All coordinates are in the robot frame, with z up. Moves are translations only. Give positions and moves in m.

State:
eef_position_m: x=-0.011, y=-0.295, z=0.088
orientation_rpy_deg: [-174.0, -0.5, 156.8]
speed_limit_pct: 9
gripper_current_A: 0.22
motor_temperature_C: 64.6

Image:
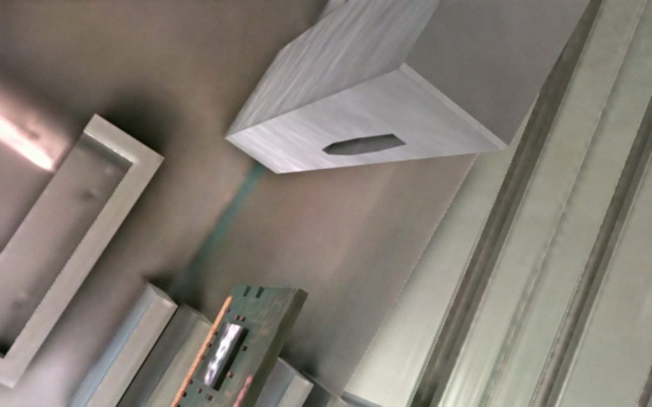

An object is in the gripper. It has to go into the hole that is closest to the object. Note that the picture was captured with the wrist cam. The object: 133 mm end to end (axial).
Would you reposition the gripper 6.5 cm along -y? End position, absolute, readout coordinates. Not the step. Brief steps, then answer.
Now at x=-0.011, y=-0.295, z=0.088
Move by x=0.000, y=-0.065, z=0.000
x: -0.011 + 0.000 = -0.011
y: -0.295 - 0.065 = -0.360
z: 0.088 + 0.000 = 0.088
Answer: x=-0.011, y=-0.360, z=0.088
